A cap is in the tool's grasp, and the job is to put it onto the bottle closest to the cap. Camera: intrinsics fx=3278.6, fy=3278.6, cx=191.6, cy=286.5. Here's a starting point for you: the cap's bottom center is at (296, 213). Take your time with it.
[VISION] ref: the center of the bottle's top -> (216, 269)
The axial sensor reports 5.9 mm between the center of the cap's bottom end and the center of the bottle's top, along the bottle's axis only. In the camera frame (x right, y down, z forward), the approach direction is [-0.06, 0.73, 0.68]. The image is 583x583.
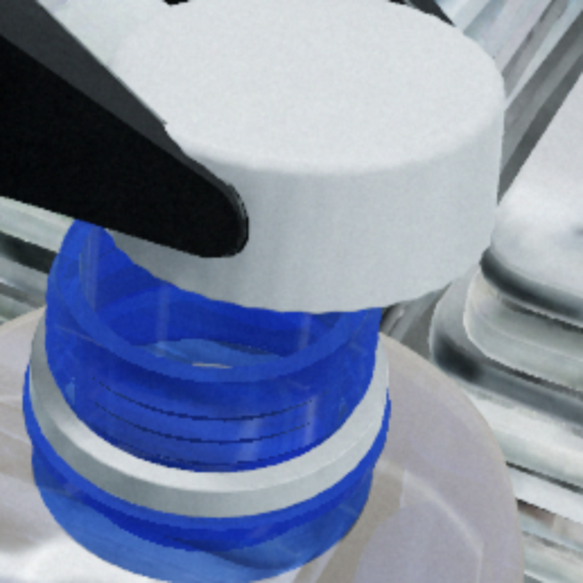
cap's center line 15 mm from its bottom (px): (305, 70)
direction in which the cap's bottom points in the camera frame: [-0.04, 0.86, 0.51]
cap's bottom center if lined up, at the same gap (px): (220, 222)
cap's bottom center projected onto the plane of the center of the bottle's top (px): (292, 260)
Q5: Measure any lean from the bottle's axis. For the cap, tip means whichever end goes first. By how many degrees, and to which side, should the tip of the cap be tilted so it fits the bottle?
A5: 2° to the left
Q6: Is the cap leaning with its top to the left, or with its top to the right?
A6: Top to the left
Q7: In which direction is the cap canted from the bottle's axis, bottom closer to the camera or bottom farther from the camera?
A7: closer
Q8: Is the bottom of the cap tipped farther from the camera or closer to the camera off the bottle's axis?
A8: closer
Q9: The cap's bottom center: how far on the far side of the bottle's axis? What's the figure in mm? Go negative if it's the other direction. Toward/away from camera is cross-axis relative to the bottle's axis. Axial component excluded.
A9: 2
